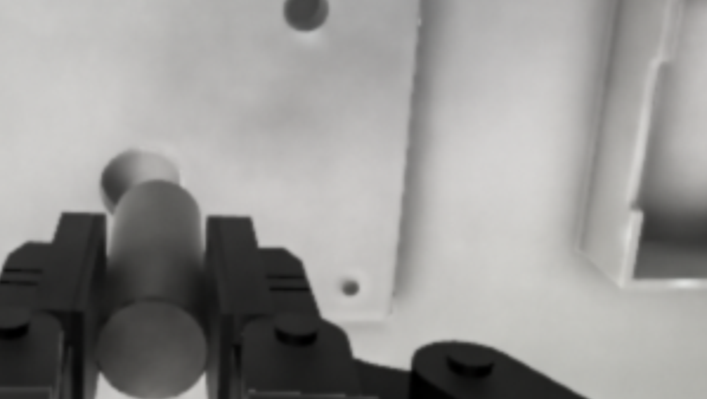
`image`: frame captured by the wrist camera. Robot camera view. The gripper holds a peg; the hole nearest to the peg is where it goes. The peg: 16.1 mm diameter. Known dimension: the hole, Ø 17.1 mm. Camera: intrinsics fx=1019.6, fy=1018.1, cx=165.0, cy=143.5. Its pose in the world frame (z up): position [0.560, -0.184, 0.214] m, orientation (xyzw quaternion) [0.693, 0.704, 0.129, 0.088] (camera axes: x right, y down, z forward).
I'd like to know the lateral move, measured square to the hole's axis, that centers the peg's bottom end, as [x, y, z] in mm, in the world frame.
[2.8, -2.0, 0.0]
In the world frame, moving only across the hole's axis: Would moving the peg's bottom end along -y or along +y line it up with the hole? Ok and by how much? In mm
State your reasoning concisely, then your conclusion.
Move right ≈ -2.3 mm, along [-0.12, 0.99, 0.00]
Move farther from the camera ≈ 2.6 mm, along [0.99, 0.12, 0.00]
y: -2.3 × 0.99 + 2.6 × 0.12 = -2.0 mm
Final answer: 2.0 mm -y
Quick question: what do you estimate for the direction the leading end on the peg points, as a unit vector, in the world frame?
[0.01, 0.06, -1.00]
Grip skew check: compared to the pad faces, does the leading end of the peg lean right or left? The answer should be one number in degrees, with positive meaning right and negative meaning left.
0
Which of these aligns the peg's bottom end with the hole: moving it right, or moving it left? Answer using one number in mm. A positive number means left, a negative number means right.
2.3
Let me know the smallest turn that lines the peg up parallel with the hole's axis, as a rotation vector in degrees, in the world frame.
[-4, 1, 0]
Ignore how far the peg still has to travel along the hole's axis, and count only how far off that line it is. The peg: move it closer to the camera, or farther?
Farther
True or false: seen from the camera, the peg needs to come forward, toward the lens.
False
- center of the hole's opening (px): (141, 187)
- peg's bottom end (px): (157, 220)
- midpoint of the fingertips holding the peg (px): (154, 290)
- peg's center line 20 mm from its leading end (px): (155, 264)
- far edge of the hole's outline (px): (146, 225)
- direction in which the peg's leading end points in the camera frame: [0.01, -0.29, 0.96]
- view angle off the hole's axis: 20°
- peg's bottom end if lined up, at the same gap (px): (146, 234)
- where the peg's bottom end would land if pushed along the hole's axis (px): (151, 174)
